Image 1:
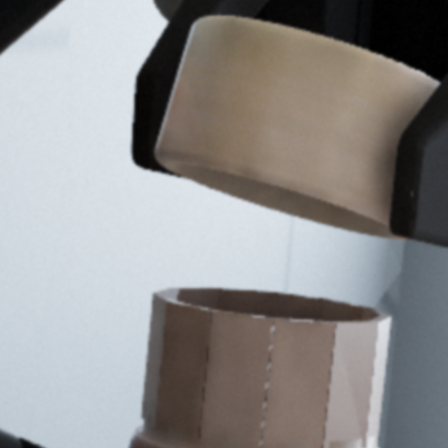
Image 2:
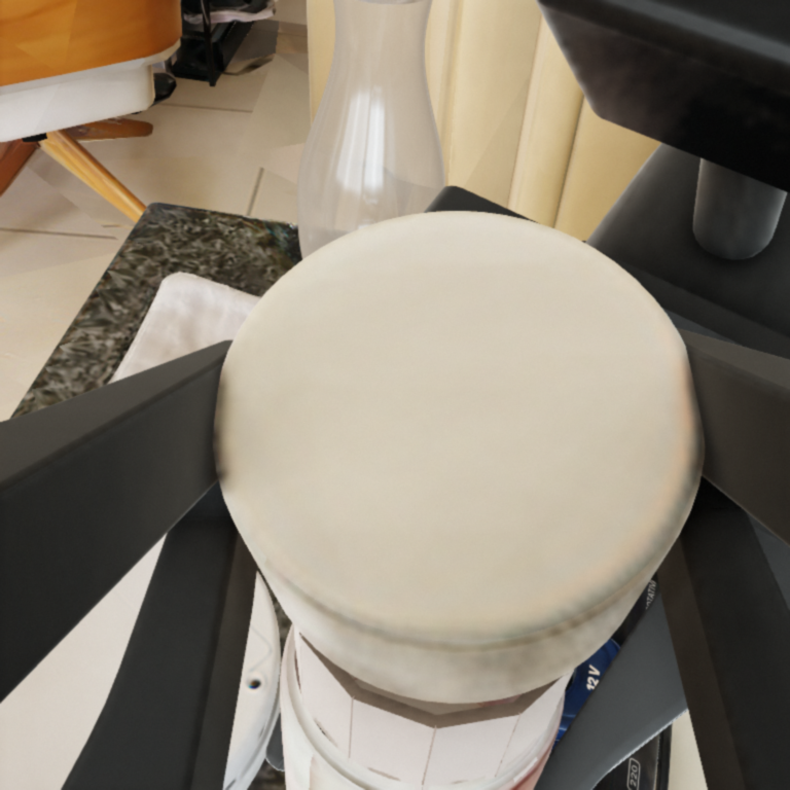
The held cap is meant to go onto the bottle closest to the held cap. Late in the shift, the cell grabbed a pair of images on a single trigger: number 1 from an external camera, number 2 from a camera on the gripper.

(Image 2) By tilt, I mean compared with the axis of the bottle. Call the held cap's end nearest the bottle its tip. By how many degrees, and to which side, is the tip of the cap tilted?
4° to the right

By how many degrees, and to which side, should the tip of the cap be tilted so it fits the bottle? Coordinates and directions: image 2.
4° to the left

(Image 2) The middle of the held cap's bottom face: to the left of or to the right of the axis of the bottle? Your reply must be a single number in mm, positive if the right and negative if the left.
-0.4

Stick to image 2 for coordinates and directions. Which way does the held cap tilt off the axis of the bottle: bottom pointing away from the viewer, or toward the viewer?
Away

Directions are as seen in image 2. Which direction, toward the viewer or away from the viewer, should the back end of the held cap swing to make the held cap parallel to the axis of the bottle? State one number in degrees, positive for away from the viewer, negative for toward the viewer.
14
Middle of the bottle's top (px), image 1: (272, 303)
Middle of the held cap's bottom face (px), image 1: (284, 202)
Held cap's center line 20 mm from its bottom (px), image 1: (324, 69)
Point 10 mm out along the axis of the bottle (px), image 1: (278, 234)
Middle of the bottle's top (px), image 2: (441, 577)
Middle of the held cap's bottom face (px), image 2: (453, 501)
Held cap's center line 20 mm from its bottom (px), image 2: (454, 406)
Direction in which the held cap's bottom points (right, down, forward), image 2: [0.05, 0.49, 0.87]
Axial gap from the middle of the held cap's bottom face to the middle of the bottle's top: 14.7 mm
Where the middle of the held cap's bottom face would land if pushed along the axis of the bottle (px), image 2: (438, 577)
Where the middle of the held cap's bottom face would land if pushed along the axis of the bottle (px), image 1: (274, 304)

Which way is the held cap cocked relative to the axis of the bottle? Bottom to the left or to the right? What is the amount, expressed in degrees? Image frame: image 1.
Left, 12°

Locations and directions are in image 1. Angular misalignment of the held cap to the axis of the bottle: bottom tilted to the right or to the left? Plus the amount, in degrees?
Left, 12°
